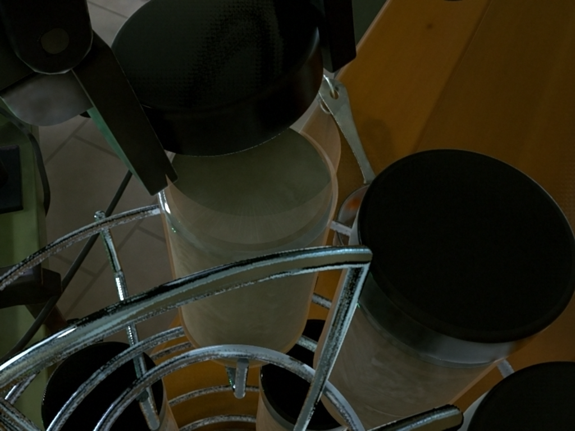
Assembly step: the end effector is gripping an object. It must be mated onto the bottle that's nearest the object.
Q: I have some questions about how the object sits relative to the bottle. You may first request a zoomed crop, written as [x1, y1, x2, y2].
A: [60, 0, 400, 340]
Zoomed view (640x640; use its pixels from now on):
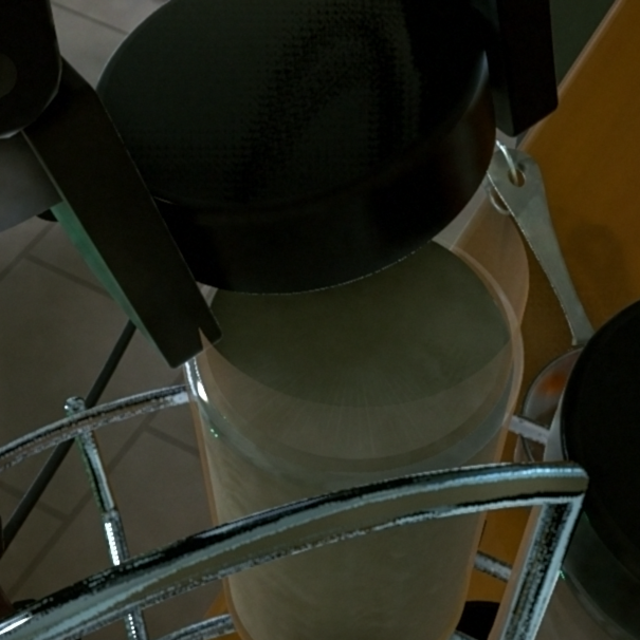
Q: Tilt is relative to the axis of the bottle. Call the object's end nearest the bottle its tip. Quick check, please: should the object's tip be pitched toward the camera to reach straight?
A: No
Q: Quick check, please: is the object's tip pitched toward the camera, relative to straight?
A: Yes
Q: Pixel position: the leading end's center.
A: (309, 150)
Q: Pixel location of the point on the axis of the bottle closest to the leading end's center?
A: (358, 241)
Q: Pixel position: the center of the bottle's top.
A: (355, 330)
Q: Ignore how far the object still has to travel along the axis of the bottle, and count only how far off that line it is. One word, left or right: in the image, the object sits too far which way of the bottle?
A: left
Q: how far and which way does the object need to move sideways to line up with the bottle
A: 5.7 mm right
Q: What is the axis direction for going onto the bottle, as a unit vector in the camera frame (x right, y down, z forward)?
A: [-0.07, 0.54, 0.84]
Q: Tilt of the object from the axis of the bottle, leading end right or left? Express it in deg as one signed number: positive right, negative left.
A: 13
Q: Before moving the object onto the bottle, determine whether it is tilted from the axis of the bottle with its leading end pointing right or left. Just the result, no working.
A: Right
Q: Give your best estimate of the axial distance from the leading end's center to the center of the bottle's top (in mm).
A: 16.8 mm
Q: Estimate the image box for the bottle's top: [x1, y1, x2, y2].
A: [207, 220, 502, 457]
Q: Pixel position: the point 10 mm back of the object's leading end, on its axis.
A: (286, 84)
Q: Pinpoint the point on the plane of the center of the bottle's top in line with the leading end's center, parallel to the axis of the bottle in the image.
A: (311, 244)
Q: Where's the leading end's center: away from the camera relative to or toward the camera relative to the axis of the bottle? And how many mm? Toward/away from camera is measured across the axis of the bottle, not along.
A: Away, 14.2 mm
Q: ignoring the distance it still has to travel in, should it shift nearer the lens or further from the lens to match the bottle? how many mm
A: nearer the lens, 14.2 mm
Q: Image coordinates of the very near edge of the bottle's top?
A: (357, 460)
